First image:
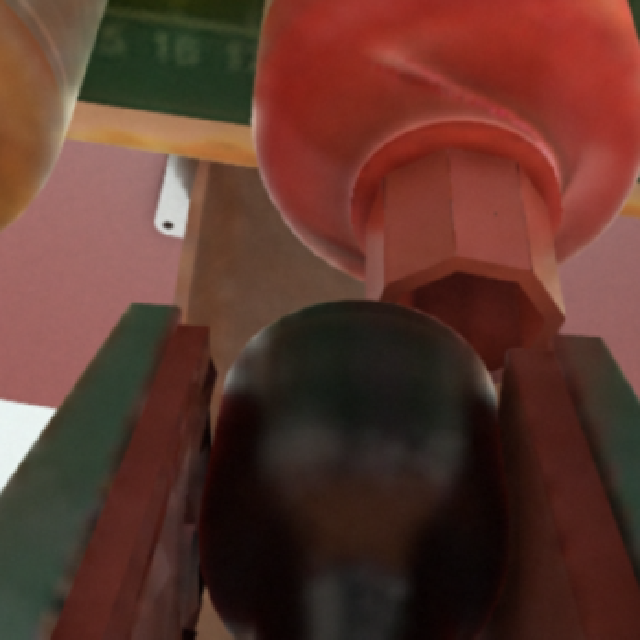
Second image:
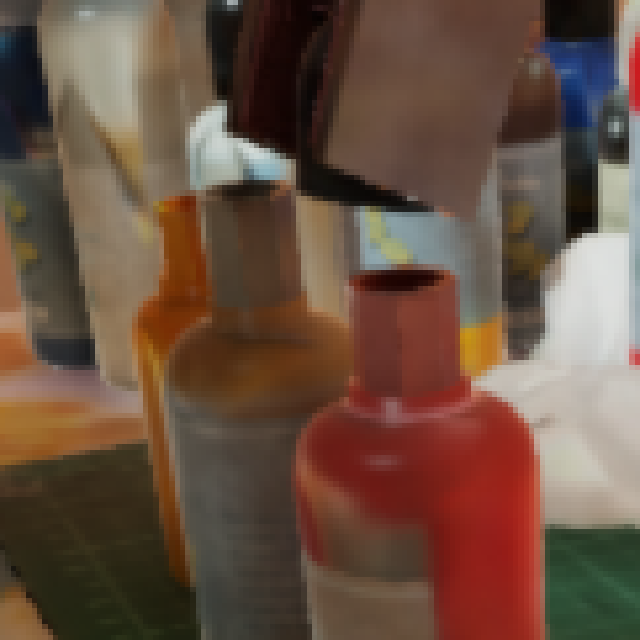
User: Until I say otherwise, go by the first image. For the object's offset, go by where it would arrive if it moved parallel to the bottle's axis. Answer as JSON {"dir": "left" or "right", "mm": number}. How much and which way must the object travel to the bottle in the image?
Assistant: {"dir": "right", "mm": 8}

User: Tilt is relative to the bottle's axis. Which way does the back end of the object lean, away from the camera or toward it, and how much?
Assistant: Toward the camera, 12 degrees.

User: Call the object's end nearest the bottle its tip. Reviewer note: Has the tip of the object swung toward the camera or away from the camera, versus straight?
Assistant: The tip has swung 12° away from the camera.

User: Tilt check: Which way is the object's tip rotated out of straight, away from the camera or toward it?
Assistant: The tip is rotated 12° away from the camera.
